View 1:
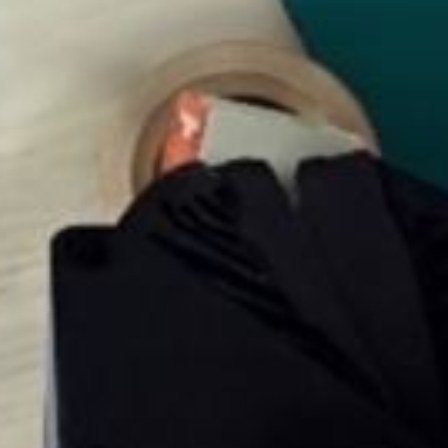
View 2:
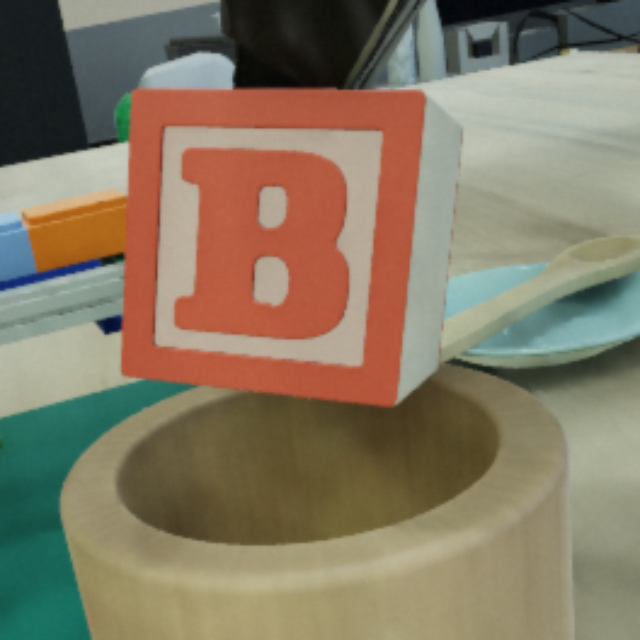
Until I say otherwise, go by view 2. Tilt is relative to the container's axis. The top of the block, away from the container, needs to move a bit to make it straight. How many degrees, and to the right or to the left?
12° to the left

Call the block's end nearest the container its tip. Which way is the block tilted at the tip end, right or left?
Left

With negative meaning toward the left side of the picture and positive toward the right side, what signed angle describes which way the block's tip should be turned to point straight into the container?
+12°

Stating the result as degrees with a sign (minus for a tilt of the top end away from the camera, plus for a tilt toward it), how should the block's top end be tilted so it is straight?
+12°

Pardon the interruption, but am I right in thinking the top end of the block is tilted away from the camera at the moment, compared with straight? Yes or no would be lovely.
Yes
